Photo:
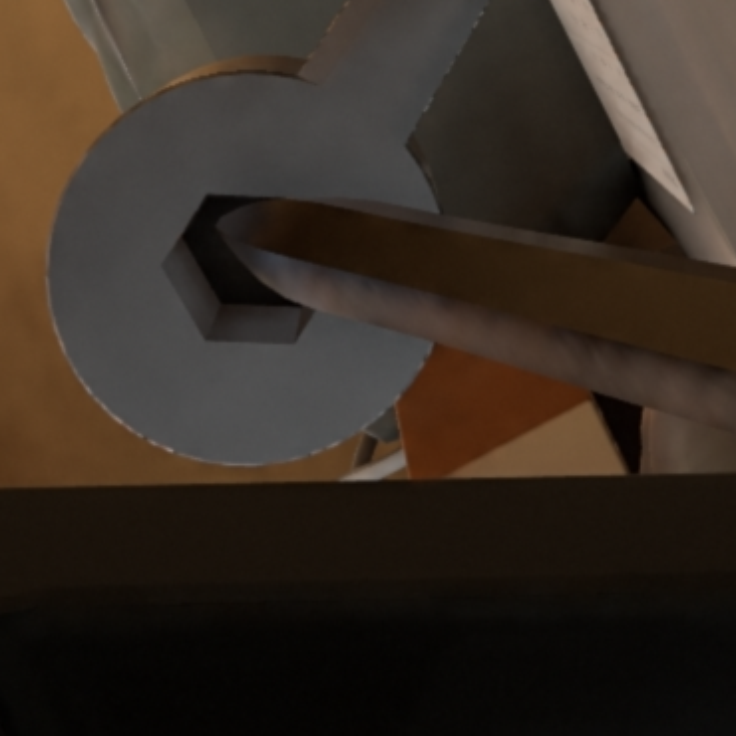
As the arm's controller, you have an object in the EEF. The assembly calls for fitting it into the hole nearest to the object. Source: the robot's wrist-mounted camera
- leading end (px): [225, 226]
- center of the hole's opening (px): [250, 269]
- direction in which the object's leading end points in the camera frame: [-0.53, -0.01, 0.84]

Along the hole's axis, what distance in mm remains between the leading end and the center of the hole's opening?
Unclear from nearly end-on: probably 0 to 18 mm. A side view would help.
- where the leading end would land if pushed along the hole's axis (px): [234, 208]

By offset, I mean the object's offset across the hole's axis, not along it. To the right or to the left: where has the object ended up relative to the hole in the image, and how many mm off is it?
To the left, 1.3 mm

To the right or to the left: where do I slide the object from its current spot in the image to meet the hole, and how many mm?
To the right, 1.3 mm

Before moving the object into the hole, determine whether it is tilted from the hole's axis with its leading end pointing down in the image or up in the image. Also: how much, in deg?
down, 1 degree

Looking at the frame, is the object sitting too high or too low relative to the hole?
Too high

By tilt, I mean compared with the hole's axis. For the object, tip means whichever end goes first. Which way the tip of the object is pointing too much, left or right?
It points too much to the left.
